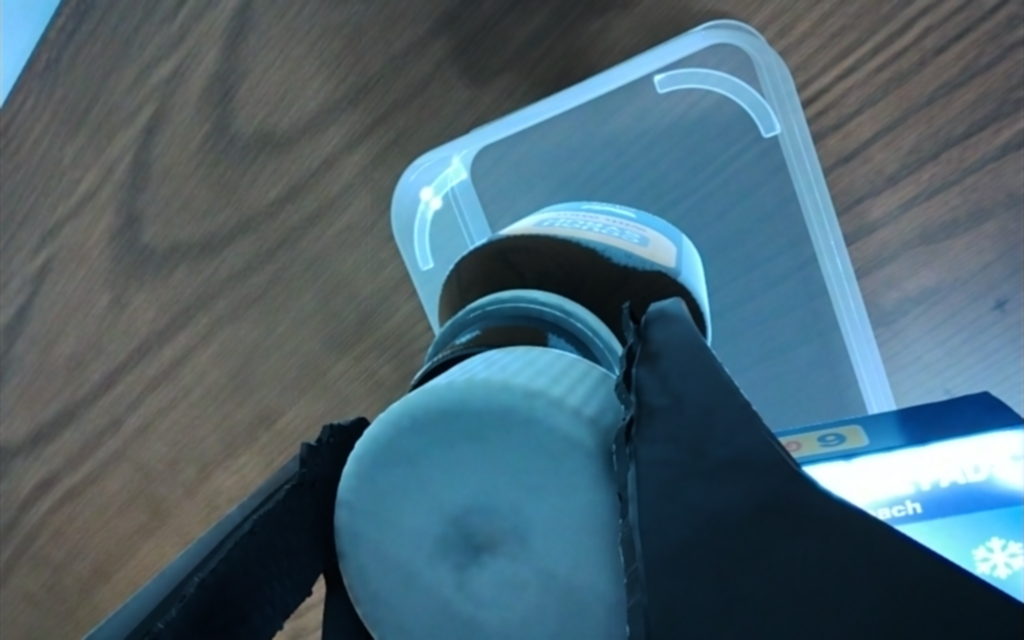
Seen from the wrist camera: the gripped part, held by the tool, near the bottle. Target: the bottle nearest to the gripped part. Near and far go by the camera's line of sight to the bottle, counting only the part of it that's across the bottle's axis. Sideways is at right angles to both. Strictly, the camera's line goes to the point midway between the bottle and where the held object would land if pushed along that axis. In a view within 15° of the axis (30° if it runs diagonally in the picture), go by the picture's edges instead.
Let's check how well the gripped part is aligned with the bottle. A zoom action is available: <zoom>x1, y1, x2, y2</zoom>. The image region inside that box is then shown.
<zoom>340, 90, 890, 640</zoom>
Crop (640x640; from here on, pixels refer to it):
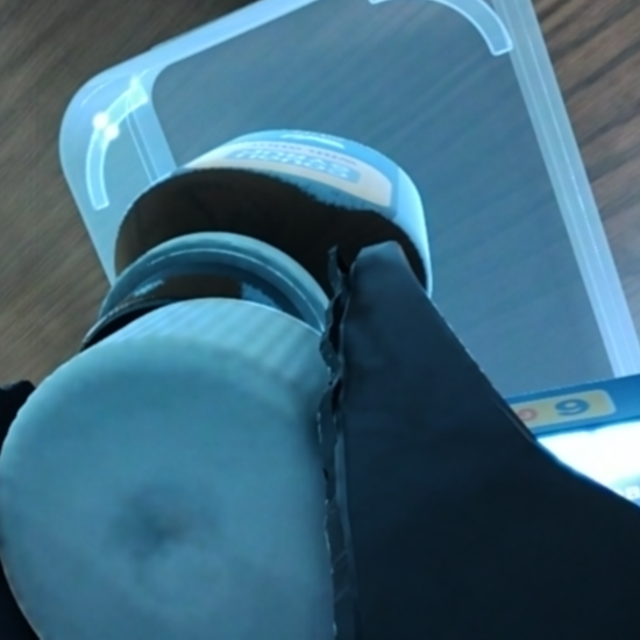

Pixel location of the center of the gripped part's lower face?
[224, 463]

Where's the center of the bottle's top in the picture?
[179, 418]

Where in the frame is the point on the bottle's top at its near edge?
[231, 315]

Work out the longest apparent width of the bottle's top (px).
250 px

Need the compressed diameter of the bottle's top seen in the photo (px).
215 px

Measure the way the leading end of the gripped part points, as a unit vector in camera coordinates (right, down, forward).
[0.29, -0.13, 0.95]

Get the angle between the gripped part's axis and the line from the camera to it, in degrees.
26.6°

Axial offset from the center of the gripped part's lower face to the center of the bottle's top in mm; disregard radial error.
7 mm

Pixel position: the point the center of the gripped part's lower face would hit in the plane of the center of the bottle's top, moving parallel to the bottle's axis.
[240, 428]

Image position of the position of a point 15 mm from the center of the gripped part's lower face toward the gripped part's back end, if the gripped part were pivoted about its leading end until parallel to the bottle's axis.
[177, 569]

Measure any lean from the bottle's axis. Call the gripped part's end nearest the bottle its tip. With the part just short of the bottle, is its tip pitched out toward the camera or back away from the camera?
Back away from the camera

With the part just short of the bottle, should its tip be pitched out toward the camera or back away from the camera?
Out toward the camera

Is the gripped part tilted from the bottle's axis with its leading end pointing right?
yes

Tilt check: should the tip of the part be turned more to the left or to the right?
left

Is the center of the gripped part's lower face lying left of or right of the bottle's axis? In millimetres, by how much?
right, 6 mm

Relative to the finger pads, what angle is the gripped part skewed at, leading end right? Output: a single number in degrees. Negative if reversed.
1.4
